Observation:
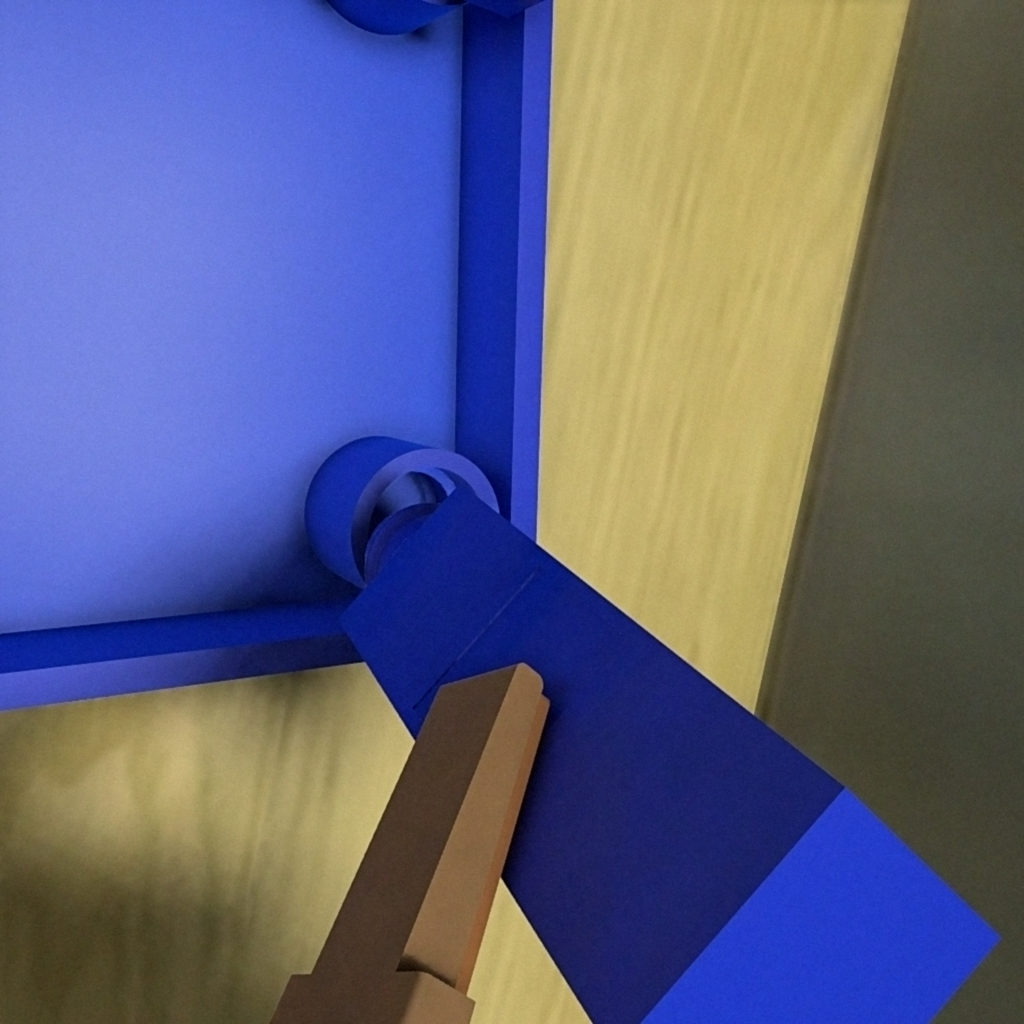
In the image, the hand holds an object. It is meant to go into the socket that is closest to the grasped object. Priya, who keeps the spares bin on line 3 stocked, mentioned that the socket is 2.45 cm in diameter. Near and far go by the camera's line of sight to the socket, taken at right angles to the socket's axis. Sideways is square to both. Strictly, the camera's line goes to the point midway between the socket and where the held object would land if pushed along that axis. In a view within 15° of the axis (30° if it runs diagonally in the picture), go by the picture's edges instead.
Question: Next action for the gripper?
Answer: Tilt the object's back end 10° up in the image and 4° away from the camera, pivoting on its leading end. Shift the object 5 mm up in the image and 2 mm away from the camera. Then push it straight in.
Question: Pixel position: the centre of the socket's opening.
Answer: (428, 530)
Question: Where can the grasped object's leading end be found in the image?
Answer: (417, 555)
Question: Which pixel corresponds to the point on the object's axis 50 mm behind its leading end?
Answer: (516, 662)
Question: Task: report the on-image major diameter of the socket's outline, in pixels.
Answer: 128 px
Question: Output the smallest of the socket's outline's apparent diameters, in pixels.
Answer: 112 px
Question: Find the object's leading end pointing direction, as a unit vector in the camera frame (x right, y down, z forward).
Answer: [-0.37, -0.28, 0.89]
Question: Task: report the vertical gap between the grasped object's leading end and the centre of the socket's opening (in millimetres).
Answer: 4 mm
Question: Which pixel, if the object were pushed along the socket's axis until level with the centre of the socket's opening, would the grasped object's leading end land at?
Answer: (408, 551)
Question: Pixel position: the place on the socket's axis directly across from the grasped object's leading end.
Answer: (437, 534)
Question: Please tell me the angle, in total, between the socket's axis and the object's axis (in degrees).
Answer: 11°
